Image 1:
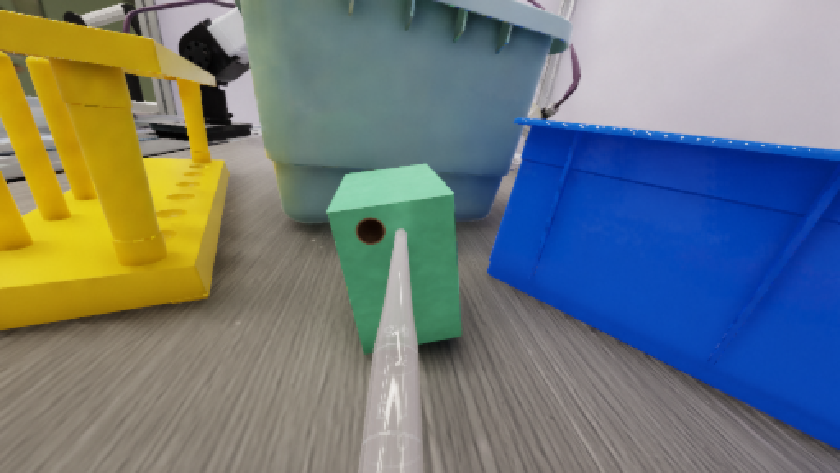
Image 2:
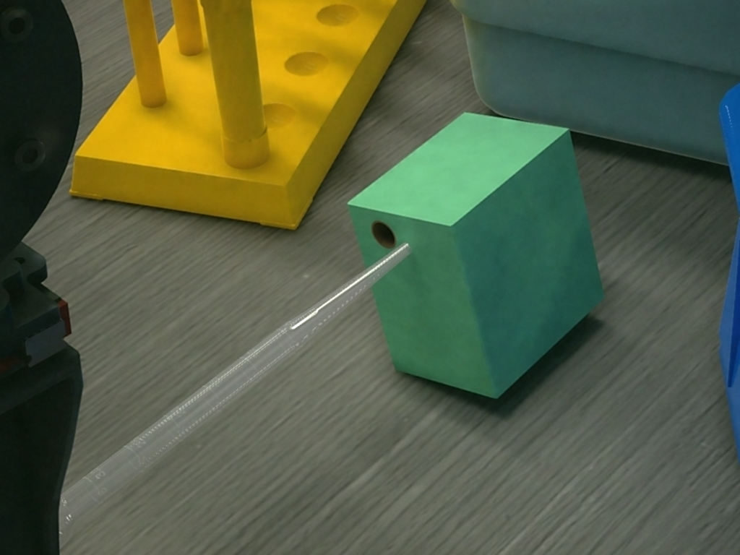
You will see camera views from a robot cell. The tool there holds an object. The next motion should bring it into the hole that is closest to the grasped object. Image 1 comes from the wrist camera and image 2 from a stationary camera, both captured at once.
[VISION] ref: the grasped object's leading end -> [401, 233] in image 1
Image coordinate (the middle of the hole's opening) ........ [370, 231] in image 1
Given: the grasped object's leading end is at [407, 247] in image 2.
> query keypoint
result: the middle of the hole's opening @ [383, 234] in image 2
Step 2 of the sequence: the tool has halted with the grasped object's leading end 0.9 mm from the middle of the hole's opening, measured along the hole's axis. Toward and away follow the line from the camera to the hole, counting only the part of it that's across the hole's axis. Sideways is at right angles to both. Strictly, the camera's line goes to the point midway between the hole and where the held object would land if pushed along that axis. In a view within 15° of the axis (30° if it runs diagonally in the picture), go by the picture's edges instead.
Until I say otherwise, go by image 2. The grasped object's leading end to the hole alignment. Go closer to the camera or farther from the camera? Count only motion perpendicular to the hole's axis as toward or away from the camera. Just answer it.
Farther
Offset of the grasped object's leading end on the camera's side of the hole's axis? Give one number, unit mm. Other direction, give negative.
5.9
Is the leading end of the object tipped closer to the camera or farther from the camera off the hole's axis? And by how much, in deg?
Closer, 7°
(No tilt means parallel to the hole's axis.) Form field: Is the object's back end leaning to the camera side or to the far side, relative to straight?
The back end leans 7° to the far side.
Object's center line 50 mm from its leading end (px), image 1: [393, 397]
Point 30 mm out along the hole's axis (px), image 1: [367, 290]
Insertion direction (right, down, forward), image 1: [-0.14, -0.40, 0.90]
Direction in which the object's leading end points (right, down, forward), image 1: [-0.04, -0.46, 0.89]
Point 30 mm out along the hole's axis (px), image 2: [308, 294]
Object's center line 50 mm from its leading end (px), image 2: [267, 355]
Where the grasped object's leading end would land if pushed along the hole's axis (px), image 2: [409, 245]
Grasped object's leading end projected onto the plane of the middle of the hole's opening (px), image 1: [400, 232]
